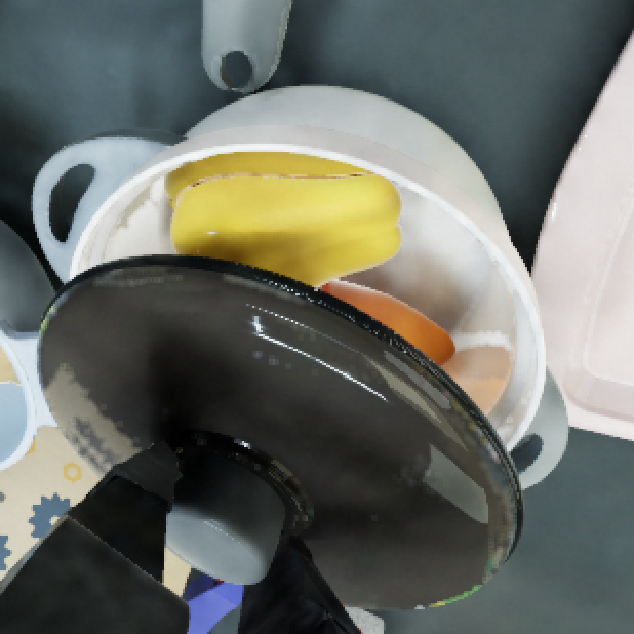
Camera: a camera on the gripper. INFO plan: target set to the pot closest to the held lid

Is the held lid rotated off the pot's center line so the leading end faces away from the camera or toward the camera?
Toward
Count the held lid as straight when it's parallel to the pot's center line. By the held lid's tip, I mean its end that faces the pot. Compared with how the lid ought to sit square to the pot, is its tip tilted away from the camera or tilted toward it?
Toward it
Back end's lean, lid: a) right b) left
b
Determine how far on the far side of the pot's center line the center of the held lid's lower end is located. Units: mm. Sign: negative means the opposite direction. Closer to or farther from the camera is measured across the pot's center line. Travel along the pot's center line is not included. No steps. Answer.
9
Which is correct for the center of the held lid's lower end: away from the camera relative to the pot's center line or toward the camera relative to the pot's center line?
Away
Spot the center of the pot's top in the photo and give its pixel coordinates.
[280, 360]
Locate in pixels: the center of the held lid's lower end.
[251, 442]
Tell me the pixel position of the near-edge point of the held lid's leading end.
[296, 279]
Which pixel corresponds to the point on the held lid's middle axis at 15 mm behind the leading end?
[226, 496]
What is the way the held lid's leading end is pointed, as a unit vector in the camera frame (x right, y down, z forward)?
[0.43, -0.62, 0.65]
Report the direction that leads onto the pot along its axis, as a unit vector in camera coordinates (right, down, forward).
[0.32, -0.56, 0.76]
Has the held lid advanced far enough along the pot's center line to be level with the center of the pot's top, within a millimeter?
No
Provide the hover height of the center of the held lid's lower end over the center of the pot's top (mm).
20
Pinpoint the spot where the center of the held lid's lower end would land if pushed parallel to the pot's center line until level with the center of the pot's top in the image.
[270, 383]
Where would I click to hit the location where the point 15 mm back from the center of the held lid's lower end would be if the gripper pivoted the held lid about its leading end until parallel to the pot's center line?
[234, 495]
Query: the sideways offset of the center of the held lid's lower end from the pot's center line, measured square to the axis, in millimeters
9
